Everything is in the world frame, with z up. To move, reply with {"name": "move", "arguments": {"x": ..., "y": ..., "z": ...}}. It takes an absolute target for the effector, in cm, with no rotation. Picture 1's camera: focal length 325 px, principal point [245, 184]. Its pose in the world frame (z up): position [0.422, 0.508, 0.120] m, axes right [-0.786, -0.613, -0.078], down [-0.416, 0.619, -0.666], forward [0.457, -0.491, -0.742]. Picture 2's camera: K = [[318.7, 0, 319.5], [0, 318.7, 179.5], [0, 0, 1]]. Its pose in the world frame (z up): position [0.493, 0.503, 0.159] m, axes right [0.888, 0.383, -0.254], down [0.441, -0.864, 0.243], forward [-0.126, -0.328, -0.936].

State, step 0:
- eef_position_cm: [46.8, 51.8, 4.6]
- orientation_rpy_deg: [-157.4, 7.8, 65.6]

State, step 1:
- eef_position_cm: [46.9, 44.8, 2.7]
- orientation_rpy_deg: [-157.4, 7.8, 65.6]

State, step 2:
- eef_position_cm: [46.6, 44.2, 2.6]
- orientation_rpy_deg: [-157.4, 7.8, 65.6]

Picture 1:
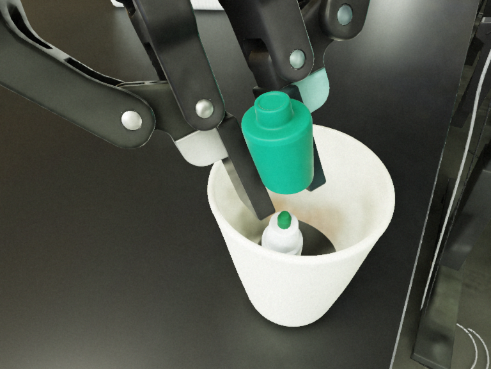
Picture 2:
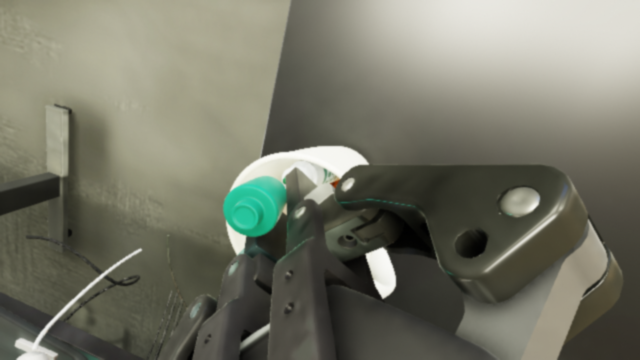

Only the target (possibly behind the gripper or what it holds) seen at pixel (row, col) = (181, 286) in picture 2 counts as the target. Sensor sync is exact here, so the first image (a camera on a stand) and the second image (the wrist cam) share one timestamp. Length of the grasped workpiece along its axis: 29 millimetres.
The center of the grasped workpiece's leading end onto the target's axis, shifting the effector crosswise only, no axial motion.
{"name": "move", "arguments": {"x": 46.6, "y": 44.3, "z": 2.6}}

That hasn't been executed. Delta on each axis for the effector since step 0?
[-0.2, -7.6, -2.0]

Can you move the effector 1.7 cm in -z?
{"name": "move", "arguments": {"x": 46.6, "y": 44.2, "z": 0.9}}
